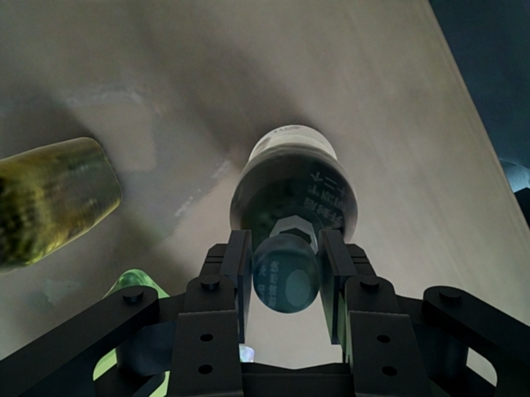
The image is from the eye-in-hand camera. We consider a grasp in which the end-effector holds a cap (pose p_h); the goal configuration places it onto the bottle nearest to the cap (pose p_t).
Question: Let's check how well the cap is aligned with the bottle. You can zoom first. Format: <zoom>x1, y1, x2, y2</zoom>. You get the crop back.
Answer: <zoom>240, 200, 370, 330</zoom>
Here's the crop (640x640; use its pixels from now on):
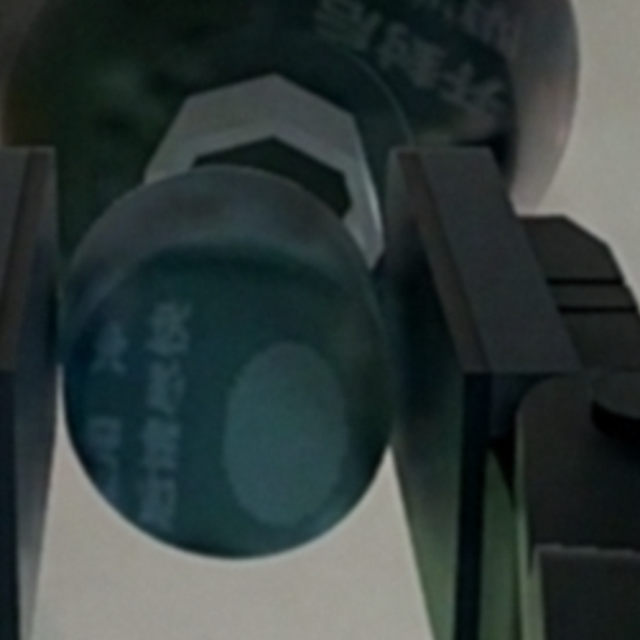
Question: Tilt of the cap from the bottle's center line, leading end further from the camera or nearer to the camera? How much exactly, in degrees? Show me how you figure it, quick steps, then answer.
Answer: Leading end at (220, 319)
10 mm back along its center line: (225, 378)
If it were straight, that would be at (218, 377)
The difference has a component of 0.8 px further from the camera
At about 13.31 px/mm, that's 0.8 / 13.31 = 0.1 mm
Its rear end leans asin(0.1 / 10) = 1° that way, so its leading end points nearer to the camera
So: Nearer, 1 degree
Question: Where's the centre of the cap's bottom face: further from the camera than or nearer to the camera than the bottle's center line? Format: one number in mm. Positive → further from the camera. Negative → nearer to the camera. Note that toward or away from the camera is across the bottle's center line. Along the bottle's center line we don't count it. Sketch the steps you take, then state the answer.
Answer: Leading end at (220, 319), bottle at (261, 233)
Gap along the axis ≈ 17.7 mm
Pushed straight on, it lands at (223, 232)
Its miss has a component of 0.4 px further from the camera
Scale that way ≈ 11.52 px/mm
Offset = 0.4 / 11.52 = 0.0 mm
So: 0.0
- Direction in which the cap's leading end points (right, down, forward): [0.00, -0.26, 0.97]
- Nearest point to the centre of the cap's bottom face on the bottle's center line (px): (262, 320)
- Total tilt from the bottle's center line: 3 degrees
